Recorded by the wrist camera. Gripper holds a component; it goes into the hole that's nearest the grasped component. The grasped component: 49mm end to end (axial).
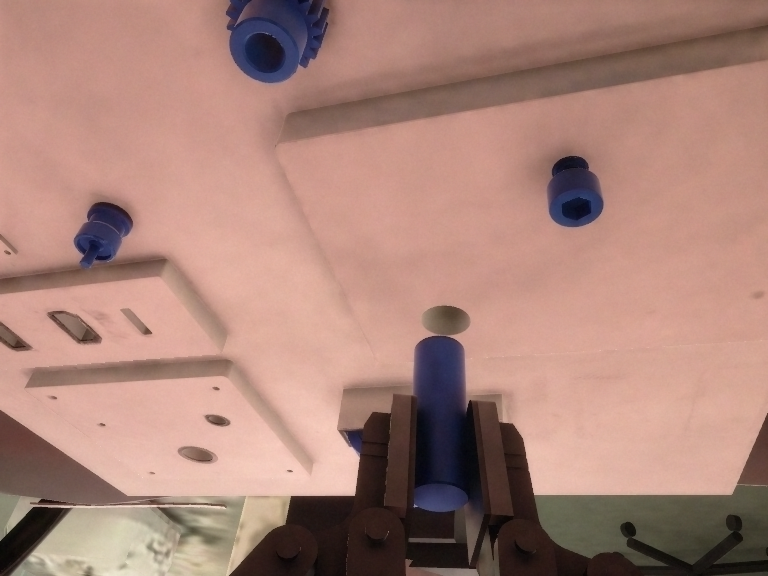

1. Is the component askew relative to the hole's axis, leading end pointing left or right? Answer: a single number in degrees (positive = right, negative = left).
-2
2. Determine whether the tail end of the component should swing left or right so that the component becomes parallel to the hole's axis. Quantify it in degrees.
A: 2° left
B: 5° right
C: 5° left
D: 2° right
A
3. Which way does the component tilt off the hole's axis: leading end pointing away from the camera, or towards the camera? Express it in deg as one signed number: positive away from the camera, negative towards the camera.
6
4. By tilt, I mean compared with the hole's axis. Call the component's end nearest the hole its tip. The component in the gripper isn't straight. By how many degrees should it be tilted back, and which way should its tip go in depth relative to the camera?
6°, tip toward the camera
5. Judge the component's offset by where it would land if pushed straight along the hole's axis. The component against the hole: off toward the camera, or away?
toward the camera
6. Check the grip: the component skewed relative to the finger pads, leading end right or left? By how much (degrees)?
1° right
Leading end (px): (439, 351)
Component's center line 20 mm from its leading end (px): (439, 403)
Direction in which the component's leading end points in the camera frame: [0.07, -0.69, 0.72]
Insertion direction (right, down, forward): [0.10, -0.76, 0.64]
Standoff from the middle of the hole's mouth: 18 mm
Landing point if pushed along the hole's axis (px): (441, 306)
